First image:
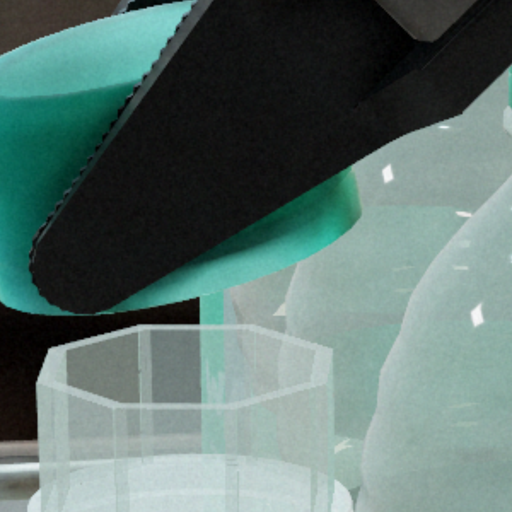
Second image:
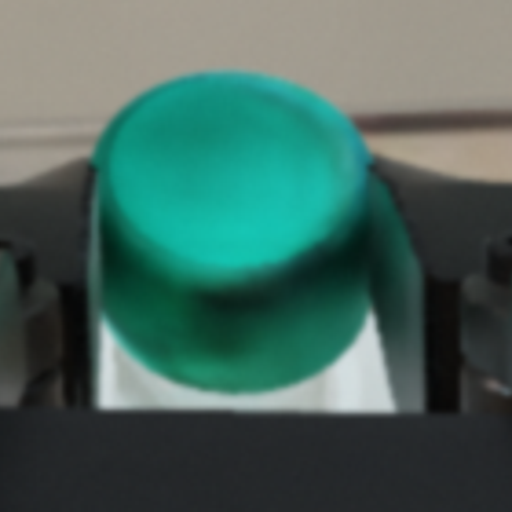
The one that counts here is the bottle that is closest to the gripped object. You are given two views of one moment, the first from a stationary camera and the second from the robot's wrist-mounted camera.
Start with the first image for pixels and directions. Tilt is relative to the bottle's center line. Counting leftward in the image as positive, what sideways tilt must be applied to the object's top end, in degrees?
-12°
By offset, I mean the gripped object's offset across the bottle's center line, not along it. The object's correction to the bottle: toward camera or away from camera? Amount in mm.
Toward camera, 0.9 mm.
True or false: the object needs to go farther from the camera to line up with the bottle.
False
